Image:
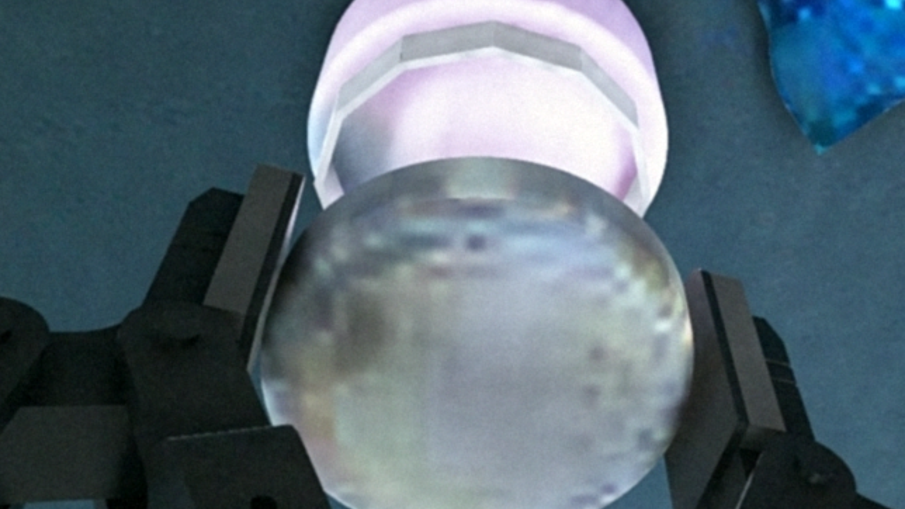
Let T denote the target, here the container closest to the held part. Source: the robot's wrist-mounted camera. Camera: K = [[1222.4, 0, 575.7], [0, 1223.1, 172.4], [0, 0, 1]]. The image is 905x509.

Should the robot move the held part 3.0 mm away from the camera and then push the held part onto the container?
No. That move goes the wrong way. Tilt the held part's back end 7.0 degrees away from the camera, pivoting on its leading end. Move the held part 3.0 mm toward the camera. Then guide it straight on.
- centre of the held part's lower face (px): (480, 338)
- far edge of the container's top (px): (480, 314)
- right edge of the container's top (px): (650, 197)
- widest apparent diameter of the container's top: 332 px
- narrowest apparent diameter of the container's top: 261 px
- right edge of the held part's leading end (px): (689, 342)
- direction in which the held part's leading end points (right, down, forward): [-0.05, -0.50, 0.87]
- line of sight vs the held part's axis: 37.5 degrees
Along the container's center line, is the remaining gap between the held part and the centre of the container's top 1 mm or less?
no
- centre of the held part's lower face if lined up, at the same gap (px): (479, 323)
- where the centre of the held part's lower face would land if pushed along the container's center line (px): (484, 206)
